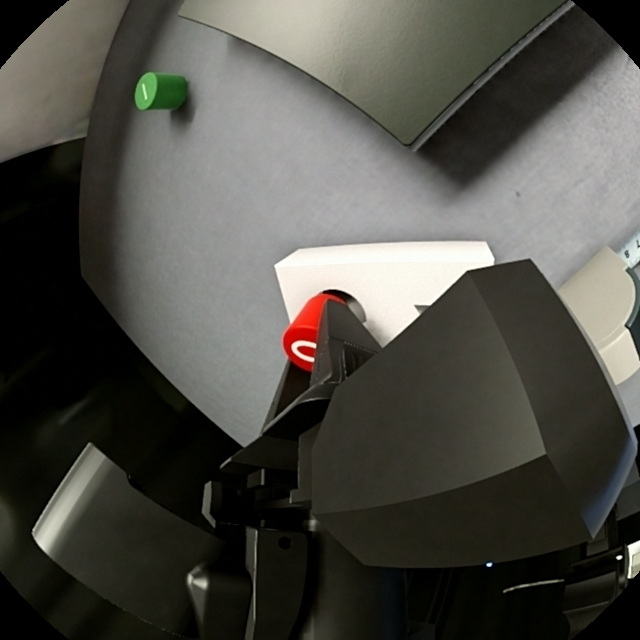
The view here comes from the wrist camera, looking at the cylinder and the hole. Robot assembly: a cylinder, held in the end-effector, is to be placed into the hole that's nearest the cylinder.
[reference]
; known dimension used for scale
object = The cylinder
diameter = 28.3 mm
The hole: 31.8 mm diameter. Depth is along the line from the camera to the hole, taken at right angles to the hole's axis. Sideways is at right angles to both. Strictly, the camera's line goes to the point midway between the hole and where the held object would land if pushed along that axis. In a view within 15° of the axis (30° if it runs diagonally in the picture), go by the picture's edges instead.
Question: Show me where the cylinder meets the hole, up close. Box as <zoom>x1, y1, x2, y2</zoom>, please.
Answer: <zoom>260, 250, 380, 370</zoom>
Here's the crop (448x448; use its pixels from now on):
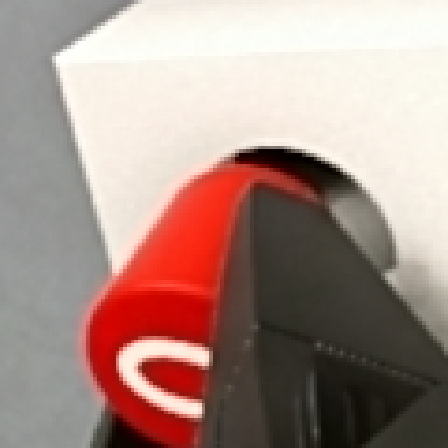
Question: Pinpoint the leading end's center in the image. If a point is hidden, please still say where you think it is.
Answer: [258, 249]
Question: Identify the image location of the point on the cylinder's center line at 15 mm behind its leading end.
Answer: [222, 313]
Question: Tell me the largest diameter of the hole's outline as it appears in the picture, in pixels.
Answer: 224
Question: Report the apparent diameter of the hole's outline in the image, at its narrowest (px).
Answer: 178
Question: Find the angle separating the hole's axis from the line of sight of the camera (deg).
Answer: 37.4
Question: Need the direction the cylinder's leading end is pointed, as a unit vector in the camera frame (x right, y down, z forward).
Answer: [0.33, -0.57, 0.75]
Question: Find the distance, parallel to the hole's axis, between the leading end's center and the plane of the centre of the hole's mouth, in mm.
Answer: 2.3 mm
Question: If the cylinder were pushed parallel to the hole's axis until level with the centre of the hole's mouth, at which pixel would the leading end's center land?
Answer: [264, 241]
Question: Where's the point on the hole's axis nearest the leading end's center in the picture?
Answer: [283, 255]
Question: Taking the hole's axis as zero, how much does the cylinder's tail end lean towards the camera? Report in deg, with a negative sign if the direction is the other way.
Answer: -0.8
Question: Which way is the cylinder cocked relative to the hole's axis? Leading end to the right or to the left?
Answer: Left
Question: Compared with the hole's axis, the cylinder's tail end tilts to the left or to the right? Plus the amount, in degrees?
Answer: 5.4 degrees right
